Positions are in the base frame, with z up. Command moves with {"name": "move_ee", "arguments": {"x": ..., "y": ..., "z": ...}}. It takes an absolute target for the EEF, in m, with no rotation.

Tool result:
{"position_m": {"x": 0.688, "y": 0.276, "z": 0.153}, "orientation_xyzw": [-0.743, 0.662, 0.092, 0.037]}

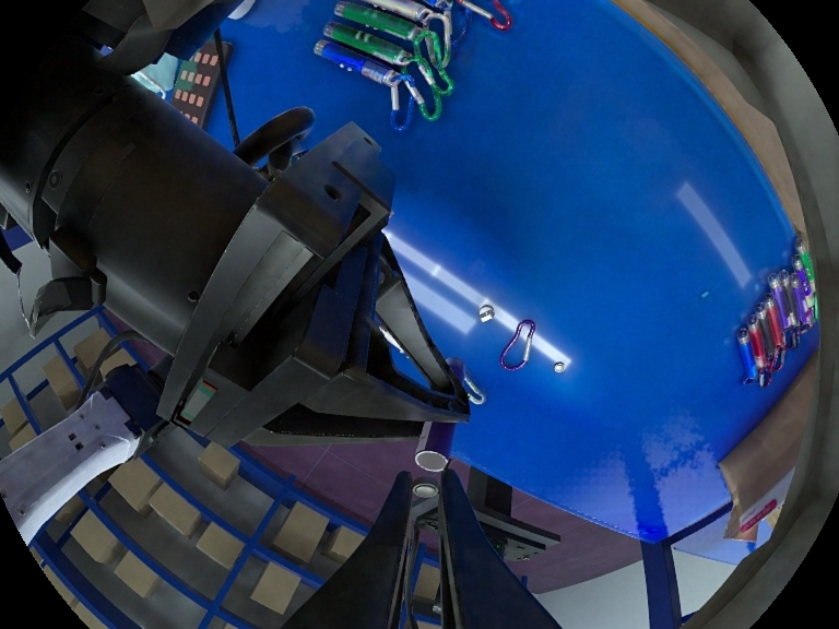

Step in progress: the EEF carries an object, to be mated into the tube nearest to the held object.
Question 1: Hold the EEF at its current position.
{"name": "move_ee", "arguments": {"x": 0.688, "y": 0.276, "z": 0.153}}
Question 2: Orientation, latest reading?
[-0.743, 0.662, 0.092, 0.037]
